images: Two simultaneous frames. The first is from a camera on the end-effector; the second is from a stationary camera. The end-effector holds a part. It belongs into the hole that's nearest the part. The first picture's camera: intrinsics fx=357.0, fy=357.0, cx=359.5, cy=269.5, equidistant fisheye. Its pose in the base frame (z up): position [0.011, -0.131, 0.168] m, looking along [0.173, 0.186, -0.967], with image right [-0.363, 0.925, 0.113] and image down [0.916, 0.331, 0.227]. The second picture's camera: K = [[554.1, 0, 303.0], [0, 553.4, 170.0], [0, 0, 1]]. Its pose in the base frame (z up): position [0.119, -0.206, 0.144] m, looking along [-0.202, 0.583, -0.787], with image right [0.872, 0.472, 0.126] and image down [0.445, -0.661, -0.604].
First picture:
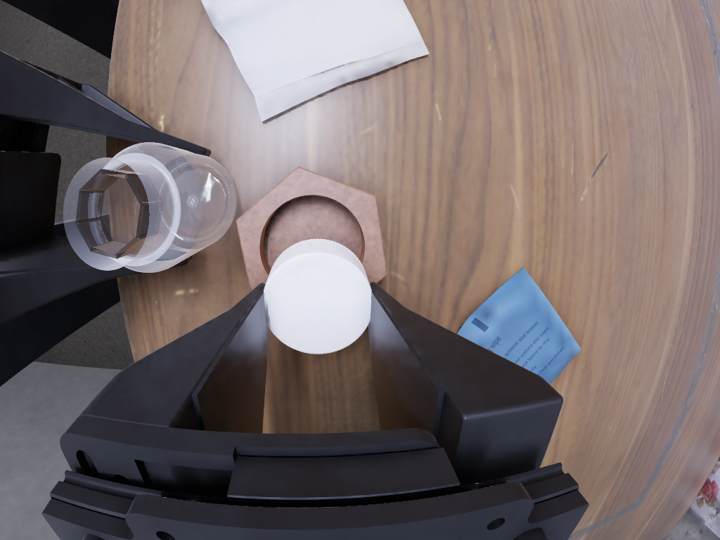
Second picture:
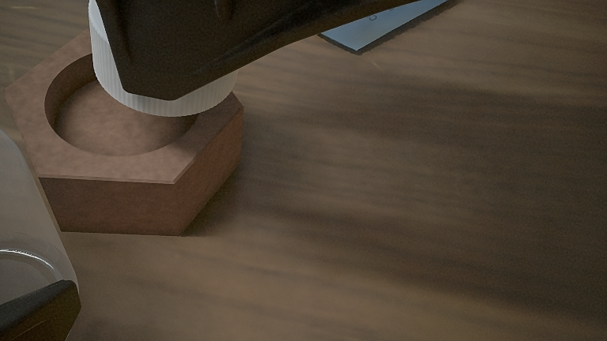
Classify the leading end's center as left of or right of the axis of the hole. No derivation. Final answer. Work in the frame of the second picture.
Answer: right

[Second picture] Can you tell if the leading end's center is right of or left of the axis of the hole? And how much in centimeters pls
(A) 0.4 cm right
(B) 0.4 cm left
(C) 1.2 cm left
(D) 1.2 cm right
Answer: D

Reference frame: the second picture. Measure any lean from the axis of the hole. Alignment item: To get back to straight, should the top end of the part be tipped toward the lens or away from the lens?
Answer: The top end should be tipped 2° away from the lens.

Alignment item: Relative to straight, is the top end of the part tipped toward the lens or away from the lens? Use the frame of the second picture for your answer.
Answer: The top end is tipped 2° toward the lens.

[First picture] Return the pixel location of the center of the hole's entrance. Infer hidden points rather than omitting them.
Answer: (312, 248)

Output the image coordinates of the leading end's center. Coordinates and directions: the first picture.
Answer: (317, 287)

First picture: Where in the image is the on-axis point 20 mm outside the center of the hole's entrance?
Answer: (311, 258)

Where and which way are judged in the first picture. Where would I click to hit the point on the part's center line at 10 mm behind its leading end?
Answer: (317, 297)

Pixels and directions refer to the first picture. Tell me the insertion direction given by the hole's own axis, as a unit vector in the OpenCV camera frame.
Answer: [-0.11, -0.23, 0.97]

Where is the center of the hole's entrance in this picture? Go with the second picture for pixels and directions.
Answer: (125, 97)

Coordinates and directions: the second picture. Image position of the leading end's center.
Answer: (167, 64)

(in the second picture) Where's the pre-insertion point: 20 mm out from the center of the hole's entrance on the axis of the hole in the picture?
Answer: (115, 41)

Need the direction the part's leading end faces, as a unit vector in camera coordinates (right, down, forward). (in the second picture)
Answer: [-0.22, 0.58, 0.78]

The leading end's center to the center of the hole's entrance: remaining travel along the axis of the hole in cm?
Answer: 1.4 cm

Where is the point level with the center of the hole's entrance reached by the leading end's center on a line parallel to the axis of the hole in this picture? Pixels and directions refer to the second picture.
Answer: (170, 100)

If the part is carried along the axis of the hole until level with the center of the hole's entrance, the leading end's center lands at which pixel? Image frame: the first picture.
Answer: (317, 277)

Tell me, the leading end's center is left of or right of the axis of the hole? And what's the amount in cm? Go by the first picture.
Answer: right, 0.2 cm

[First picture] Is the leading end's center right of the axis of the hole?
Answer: yes
